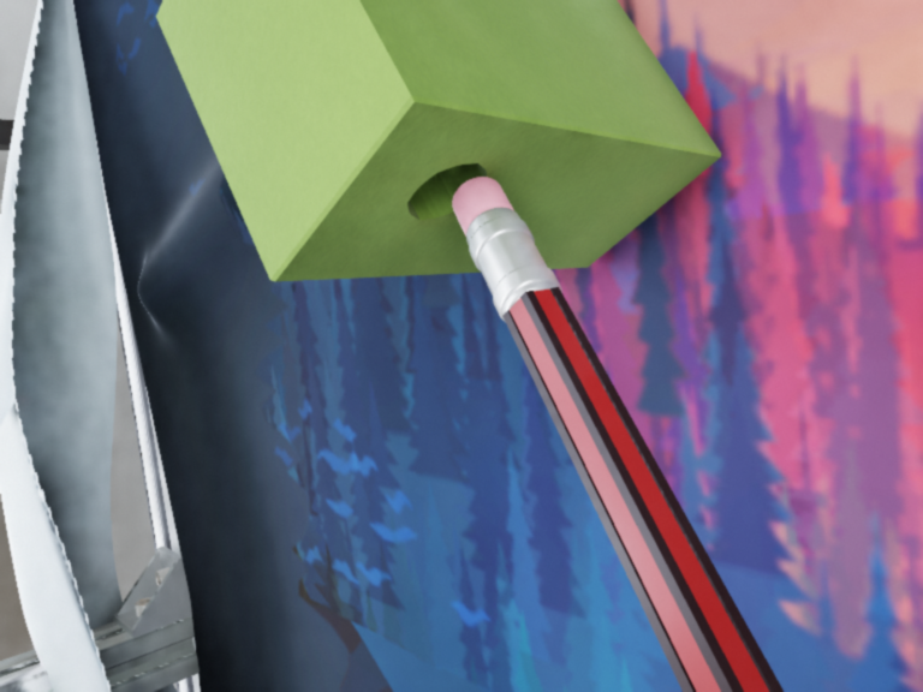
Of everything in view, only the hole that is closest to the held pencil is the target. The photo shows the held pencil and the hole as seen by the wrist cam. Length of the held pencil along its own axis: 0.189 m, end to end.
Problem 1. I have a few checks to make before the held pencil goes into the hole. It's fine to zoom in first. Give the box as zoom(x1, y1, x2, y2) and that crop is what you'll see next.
zoom(350, 100, 610, 360)
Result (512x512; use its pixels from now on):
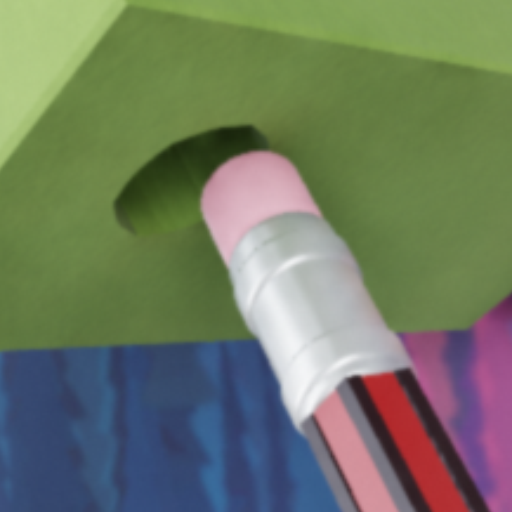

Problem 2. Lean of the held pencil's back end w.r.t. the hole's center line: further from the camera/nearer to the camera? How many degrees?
Nearer, 20 deg

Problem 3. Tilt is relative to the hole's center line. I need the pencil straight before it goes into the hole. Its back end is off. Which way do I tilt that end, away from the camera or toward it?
Away from the camera.

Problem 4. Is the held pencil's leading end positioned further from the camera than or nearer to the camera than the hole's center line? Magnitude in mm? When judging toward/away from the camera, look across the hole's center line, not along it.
Further, 3 mm

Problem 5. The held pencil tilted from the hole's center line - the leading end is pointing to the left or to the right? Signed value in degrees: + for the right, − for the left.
1

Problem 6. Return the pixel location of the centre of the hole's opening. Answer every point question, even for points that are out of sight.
[193, 182]

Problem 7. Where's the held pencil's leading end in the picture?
[246, 187]

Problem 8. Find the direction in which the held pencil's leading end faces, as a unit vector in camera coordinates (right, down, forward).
[-0.31, -0.74, 0.59]

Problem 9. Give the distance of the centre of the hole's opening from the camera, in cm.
10.4 cm

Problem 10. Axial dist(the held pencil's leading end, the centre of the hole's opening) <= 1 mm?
Yes

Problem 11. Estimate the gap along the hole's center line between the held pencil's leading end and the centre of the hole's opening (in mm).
1 mm

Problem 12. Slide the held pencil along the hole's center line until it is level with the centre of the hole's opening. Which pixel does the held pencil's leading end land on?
[240, 176]

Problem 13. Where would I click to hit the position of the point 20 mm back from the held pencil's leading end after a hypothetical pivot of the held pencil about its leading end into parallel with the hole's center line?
[379, 430]
